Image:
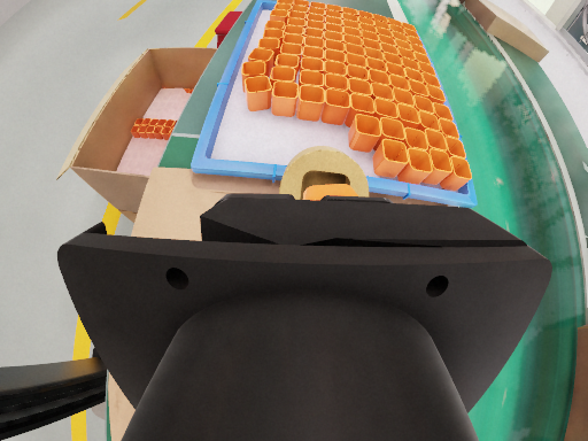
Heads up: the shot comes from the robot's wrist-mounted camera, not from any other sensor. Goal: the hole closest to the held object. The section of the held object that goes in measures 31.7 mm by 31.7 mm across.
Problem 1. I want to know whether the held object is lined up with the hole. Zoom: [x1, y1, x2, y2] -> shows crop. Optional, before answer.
[270, 140, 390, 260]
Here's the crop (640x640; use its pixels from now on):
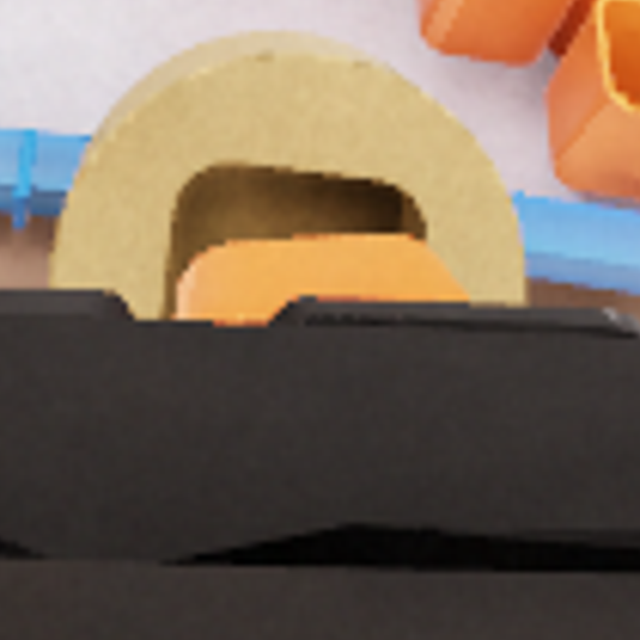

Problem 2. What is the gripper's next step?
Roll the held object 11 degrees clockwise, as seen from its rear end. Then slide it straight in.
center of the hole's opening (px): (291, 296)
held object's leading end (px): (315, 366)
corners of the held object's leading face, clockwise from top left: (173, 245), (442, 227), (447, 481), (193, 498)
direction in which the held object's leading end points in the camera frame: [0.05, -0.34, 0.94]

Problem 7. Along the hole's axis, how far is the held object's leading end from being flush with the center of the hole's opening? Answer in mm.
Can't tell exactly from this far: about 26 to 47 mm. A closer look would help.
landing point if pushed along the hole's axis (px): (295, 298)
